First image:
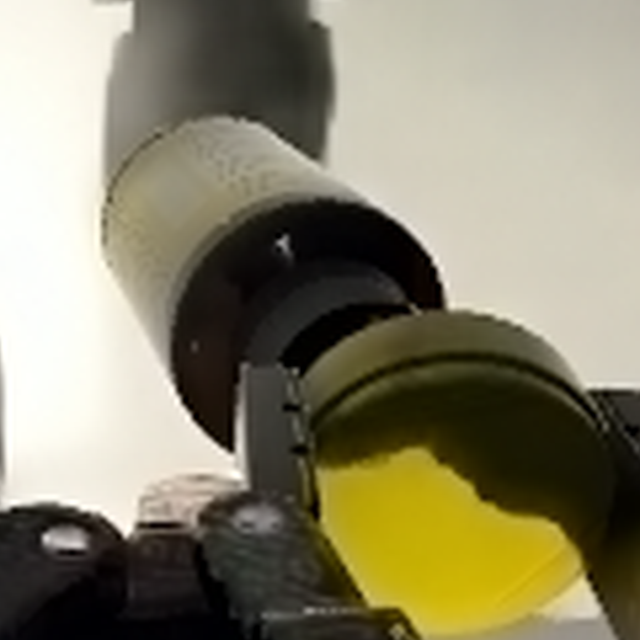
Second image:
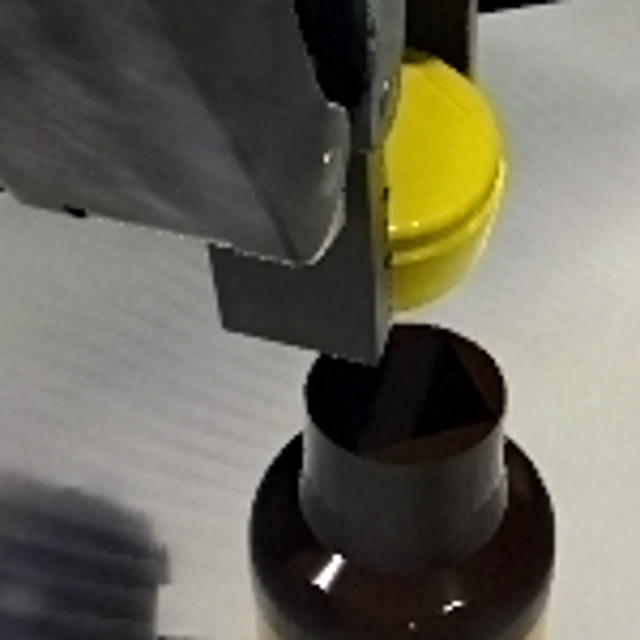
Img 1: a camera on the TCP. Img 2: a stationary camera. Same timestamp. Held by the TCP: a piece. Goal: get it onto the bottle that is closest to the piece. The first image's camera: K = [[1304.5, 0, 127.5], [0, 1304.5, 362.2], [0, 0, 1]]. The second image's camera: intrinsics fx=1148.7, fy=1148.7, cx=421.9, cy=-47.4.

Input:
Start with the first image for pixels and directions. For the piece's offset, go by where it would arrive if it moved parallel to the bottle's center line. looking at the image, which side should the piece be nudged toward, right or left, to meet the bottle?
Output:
right
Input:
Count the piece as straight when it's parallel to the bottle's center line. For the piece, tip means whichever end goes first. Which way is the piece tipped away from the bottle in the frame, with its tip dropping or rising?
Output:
rising
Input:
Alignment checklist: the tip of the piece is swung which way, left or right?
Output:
right
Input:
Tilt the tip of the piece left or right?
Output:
Left
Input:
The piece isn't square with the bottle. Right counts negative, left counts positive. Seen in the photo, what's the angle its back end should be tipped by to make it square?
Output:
-13°
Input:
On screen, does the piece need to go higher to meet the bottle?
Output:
No
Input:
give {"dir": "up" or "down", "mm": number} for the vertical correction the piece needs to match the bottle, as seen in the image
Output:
{"dir": "down", "mm": 7.6}
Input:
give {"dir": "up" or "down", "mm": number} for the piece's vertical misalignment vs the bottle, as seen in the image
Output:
{"dir": "up", "mm": 7.6}
